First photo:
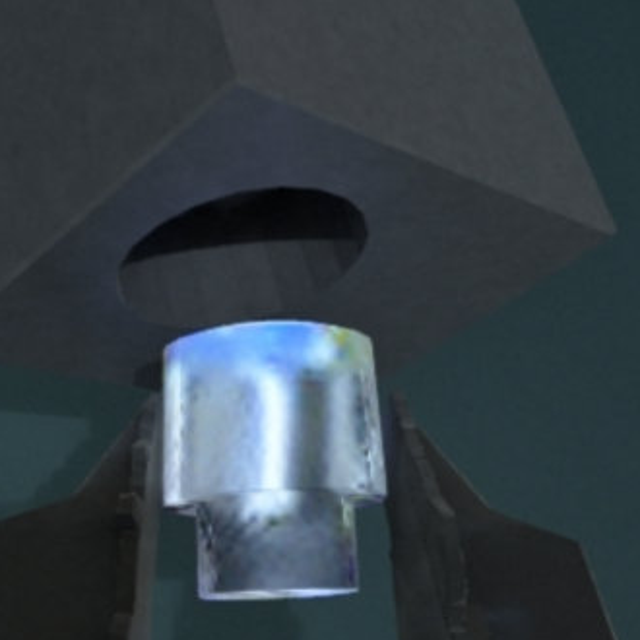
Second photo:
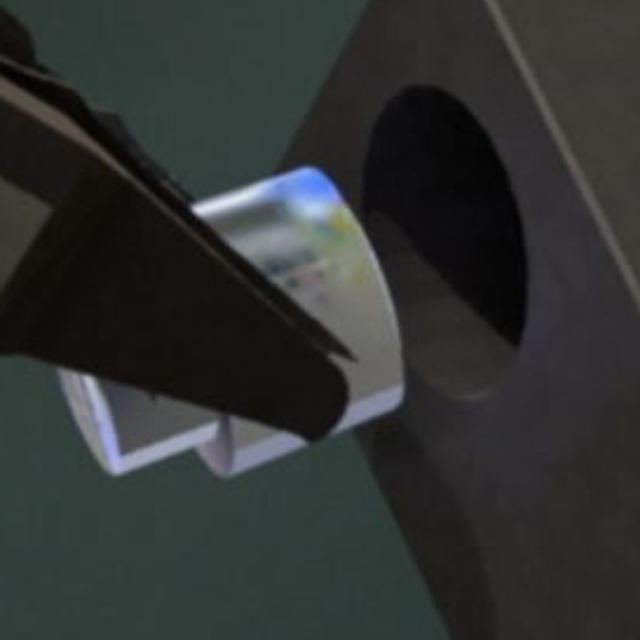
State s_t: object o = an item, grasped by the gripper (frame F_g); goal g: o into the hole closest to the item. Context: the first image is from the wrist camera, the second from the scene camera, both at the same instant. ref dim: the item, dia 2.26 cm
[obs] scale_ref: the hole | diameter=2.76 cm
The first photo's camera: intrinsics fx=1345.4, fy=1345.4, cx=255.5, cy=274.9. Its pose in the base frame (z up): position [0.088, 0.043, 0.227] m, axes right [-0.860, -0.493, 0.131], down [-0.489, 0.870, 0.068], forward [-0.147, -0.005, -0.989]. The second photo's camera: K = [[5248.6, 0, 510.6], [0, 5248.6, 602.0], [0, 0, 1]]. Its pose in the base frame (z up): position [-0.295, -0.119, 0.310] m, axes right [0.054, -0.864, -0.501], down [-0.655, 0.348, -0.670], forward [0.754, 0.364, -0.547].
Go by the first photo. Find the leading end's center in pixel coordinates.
(266, 340)
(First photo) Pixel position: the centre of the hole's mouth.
(243, 262)
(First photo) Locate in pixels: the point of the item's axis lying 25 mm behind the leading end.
(278, 583)
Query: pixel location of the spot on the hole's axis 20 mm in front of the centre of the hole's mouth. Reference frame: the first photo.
(290, 430)
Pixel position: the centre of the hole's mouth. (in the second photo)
(443, 243)
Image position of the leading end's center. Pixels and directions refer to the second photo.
(361, 284)
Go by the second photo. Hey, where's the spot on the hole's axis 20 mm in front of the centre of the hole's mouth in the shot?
(242, 281)
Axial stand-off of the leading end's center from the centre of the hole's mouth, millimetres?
9 mm
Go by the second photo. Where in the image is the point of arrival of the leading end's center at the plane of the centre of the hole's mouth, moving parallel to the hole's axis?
(446, 267)
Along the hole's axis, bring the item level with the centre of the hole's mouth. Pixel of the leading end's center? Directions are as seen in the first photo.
(247, 271)
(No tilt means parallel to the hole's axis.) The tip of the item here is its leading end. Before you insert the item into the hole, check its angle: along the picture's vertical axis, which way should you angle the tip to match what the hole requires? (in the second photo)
Down
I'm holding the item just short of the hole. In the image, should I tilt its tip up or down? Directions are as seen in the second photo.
Down
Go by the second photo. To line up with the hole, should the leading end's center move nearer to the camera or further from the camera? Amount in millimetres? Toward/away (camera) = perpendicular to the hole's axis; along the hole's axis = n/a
0 mm
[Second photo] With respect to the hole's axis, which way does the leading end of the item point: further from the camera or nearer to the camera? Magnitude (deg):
nearer, 14.5°
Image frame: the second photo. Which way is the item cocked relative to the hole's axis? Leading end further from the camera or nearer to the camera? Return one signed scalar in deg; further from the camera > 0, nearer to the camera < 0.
-14.5
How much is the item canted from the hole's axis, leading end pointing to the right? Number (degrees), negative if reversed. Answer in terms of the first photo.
12.4
